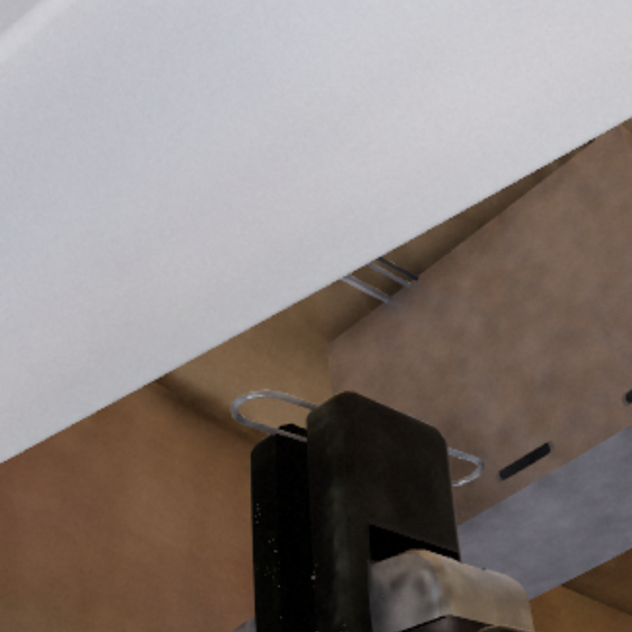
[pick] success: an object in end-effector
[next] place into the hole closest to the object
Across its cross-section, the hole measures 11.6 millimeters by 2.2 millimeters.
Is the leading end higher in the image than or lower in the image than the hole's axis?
lower
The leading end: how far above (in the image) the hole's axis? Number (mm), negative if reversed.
-5
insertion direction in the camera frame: [0.67, 0.44, 0.60]
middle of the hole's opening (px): (524, 462)
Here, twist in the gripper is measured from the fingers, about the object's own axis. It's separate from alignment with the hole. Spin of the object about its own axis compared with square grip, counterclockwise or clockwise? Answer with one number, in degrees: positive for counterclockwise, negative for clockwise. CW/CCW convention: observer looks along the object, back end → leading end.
+2
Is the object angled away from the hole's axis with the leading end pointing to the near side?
no
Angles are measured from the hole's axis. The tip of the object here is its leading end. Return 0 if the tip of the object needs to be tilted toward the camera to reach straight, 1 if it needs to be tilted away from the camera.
0
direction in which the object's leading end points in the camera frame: [0.66, 0.41, 0.64]
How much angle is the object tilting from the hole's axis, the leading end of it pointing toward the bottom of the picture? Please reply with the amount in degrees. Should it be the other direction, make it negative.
-2
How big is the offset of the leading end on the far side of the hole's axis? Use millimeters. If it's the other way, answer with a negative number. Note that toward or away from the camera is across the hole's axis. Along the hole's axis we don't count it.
0
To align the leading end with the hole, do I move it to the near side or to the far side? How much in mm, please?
0 mm
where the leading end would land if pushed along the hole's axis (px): (513, 491)
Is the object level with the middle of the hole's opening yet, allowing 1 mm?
no
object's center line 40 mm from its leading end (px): (285, 419)
